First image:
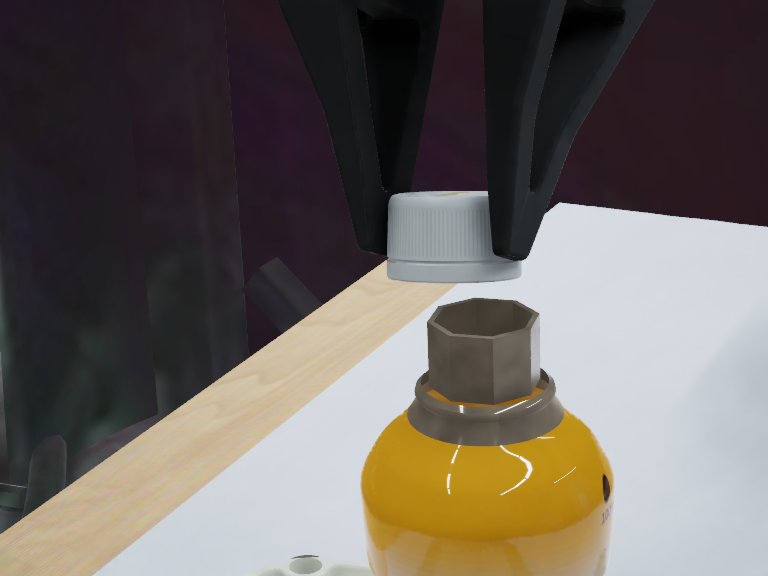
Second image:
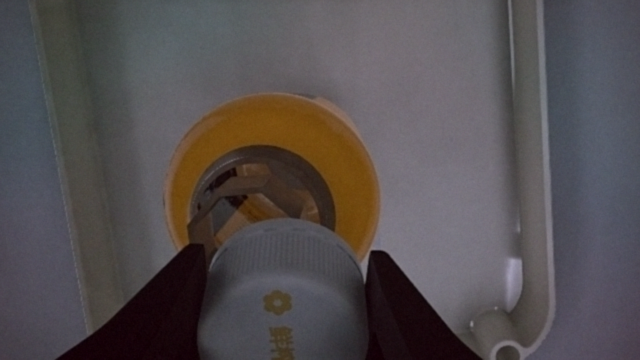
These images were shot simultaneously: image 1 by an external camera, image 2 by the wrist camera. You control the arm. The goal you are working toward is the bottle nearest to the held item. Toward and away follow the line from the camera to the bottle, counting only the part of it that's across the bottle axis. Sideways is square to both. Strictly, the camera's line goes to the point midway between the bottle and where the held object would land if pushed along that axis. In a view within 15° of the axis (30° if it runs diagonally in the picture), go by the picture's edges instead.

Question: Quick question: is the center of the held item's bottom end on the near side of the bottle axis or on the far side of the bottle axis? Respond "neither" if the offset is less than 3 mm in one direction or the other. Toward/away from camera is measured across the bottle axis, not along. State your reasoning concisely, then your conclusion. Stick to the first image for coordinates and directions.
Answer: The first image: leading end at [454, 277], bottle at [483, 317]
The second image: leading end at [286, 285], bottle at [245, 244]
Let g be the gap along the axis, d the offset away from the first image's camera, and s the offset to the right in the first image
s ≈ -6.5 mm
In the first image it looks 9.5 mm out along the axis: 0.93 g + 0.37 d = 9.5
In the second image it looks 11.3 mm across the axis (right is positive): 0.78 d - 0.62 s = 11.3
Solving: g = 6.5 mm, d = 9.3 mm
=> Far side

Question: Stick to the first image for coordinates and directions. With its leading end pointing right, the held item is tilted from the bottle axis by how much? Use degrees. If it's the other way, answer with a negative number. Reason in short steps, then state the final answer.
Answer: Leading end at [454, 277]
10 mm back along its center line: [453, 233]
If it were straight, that would be at [453, 236]
The difference has a component of 0.7 px right
At about 4.34 px/mm, that's 0.7 / 4.34 = 0.2 mm
Its tail end leans asin(0.2 / 10) = 1° that way, so its leading end points left
=> -1

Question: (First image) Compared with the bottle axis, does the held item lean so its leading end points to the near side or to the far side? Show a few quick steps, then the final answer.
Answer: Leading end at [454, 277]
10 mm back along its center line: [453, 233]
If it were straight, that would be at [453, 236]
The difference has a component of 3.7 px to the far side
At about 1.43 px/mm, that's 3.7 / 1.43 = 2.6 mm
Its tail end leans asin(2.6 / 10) = 15° that way, so its leading end points to the near side
=> Near side
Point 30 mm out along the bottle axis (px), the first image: [480, 192]
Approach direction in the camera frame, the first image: [0.04, 0.93, 0.35]
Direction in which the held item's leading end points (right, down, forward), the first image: [0.01, 0.99, 0.10]
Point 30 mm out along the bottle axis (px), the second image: [213, 295]
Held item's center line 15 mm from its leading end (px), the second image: [283, 333]
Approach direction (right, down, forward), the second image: [0.06, -0.17, 0.98]
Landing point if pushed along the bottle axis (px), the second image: [289, 274]
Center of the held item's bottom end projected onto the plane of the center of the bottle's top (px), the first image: [454, 303]
